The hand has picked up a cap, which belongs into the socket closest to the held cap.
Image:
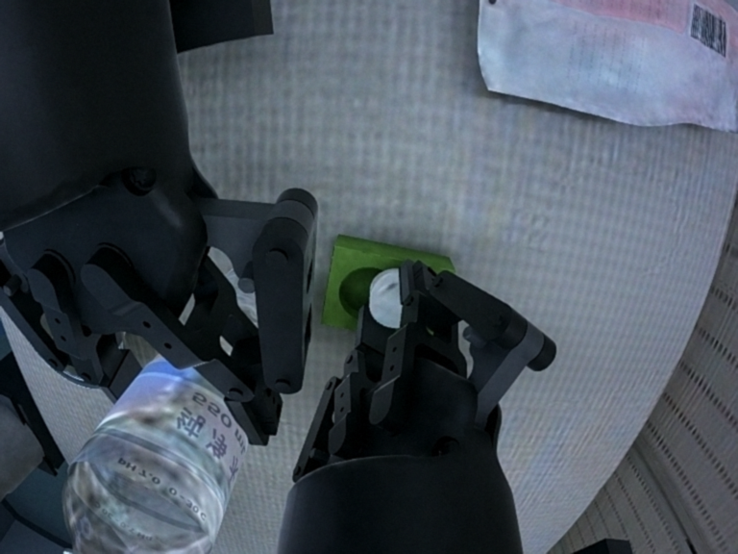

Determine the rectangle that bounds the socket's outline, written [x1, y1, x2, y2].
[338, 267, 399, 321]
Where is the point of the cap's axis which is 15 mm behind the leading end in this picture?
[397, 306]
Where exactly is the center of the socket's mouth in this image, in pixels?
[369, 295]
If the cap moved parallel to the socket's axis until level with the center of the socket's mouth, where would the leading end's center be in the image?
[396, 288]
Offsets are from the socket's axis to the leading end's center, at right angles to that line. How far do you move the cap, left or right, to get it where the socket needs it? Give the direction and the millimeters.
16 mm left
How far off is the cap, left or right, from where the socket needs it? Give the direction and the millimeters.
16 mm right
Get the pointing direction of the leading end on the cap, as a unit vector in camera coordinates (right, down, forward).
[0.04, -0.52, 0.85]
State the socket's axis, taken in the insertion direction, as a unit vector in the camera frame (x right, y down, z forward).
[0.04, -0.39, 0.92]
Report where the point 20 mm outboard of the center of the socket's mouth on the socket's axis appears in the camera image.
[367, 311]
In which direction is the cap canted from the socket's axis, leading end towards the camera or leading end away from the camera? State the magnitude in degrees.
towards, 8°
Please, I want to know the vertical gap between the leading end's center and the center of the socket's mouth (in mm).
3 mm
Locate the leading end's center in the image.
[396, 291]
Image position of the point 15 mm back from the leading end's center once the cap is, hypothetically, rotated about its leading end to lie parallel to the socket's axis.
[397, 303]
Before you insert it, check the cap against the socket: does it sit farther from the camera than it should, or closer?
Closer
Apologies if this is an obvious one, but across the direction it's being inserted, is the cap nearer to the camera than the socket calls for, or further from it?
nearer
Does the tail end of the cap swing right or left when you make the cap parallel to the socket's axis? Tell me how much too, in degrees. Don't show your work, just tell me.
right, 1°
